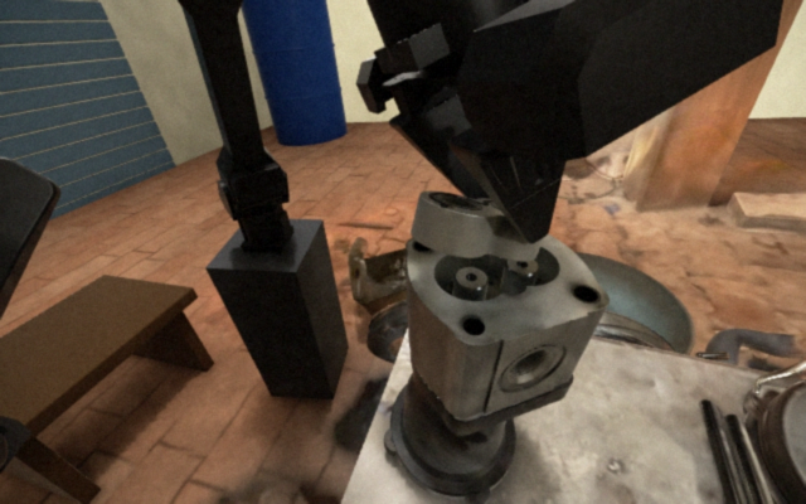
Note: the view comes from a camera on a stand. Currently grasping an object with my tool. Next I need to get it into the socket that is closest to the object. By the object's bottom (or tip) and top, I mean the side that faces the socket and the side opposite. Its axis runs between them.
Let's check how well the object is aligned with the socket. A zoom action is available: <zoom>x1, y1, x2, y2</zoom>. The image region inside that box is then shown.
<zoom>320, 100, 660, 440</zoom>
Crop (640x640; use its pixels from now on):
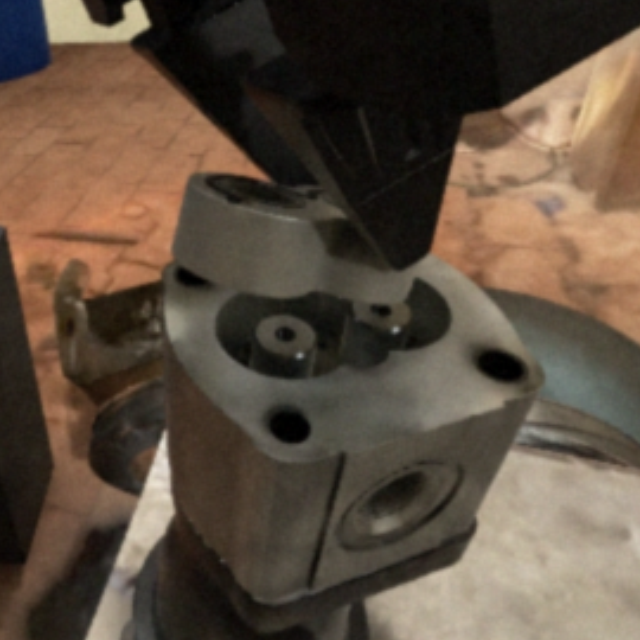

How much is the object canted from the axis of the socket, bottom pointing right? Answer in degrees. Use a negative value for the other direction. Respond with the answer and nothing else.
-8

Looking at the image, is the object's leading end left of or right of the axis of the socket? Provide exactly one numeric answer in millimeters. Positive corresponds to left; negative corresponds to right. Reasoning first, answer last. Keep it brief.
Bottom at (290,271), socket at (333,316)
Gap along the axis ≈ 16.2 mm
Pushed straight in, it lands at (285,313)
Its miss has a component of 47.7 px left
Scale that way ≈ 3.33 px/mm
Offset = 47.7 / 3.33 = 14.3 mm
Answer: 14.3

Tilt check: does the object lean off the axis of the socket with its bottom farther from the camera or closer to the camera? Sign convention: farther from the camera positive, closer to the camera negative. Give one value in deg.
-19
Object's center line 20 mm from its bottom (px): (311,207)
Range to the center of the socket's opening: 20.2 cm
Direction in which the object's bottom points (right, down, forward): [-0.21, 0.90, 0.37]
